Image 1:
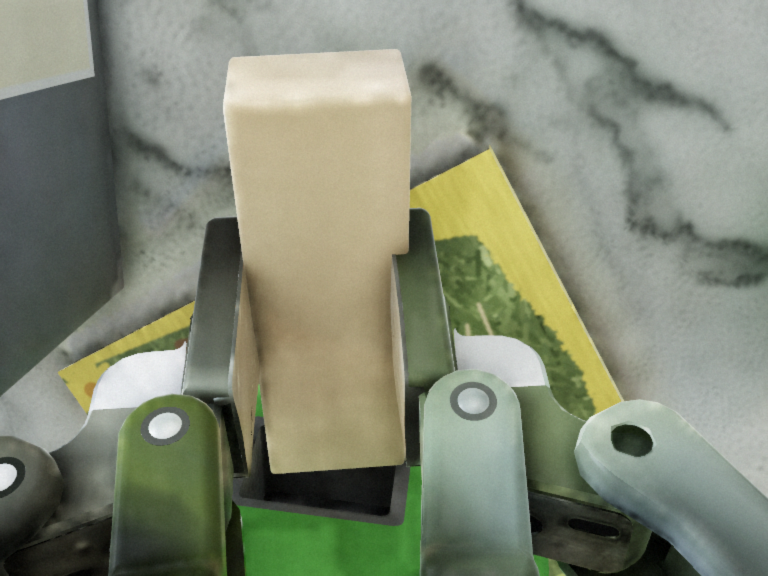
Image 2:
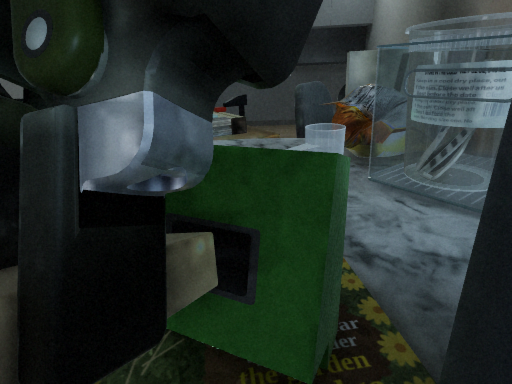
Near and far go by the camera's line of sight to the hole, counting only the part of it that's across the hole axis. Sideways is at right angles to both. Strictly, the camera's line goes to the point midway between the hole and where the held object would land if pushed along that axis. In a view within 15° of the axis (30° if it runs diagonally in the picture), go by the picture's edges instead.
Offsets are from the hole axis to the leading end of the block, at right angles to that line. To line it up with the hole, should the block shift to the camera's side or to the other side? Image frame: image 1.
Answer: the other side
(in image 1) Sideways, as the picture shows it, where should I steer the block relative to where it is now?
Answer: Further left
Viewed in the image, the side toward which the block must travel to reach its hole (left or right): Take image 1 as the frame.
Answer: Left
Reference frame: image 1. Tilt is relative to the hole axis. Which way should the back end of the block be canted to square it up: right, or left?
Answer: It should be canted right.
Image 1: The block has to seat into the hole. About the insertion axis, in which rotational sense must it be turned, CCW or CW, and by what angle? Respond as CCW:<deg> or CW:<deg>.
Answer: CW:12
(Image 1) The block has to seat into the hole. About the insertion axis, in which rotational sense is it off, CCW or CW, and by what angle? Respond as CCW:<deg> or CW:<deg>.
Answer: CCW:12
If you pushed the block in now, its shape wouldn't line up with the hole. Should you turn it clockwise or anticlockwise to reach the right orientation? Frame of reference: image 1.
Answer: Turn it clockwise.
